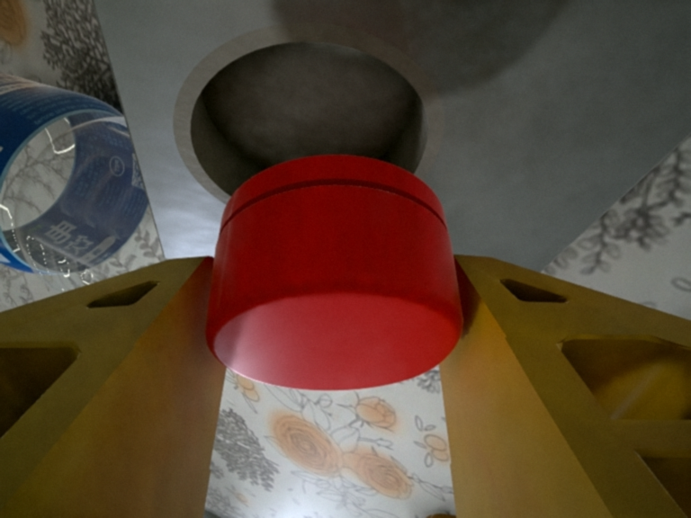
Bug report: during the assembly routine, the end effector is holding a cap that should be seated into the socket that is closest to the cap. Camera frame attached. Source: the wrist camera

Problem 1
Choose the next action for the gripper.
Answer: Tilt the cap's tail end 2 degrees further from the camera, pivoting on its leading end. Shift the cap 3 mm to the left and 5 mm nearer to the camera. Then guide it straight in.
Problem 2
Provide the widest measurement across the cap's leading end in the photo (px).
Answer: 222 px
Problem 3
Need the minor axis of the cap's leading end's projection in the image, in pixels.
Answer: 137 px
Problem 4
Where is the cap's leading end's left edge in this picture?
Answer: (223, 236)
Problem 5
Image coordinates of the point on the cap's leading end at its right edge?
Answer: (443, 235)
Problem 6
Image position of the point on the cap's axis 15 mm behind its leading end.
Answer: (336, 338)
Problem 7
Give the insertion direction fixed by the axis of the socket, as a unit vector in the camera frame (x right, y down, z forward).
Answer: [-0.04, -0.85, 0.53]
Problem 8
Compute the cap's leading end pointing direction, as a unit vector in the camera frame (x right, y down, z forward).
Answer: [-0.03, -0.83, 0.56]
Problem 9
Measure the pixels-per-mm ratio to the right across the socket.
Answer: 7.3
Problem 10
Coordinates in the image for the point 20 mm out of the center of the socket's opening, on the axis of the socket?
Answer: (312, 277)
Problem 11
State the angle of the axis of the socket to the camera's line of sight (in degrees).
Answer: 45 degrees
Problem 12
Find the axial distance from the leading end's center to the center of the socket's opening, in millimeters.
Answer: 11 mm
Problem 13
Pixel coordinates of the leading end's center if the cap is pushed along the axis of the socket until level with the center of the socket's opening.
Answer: (332, 176)
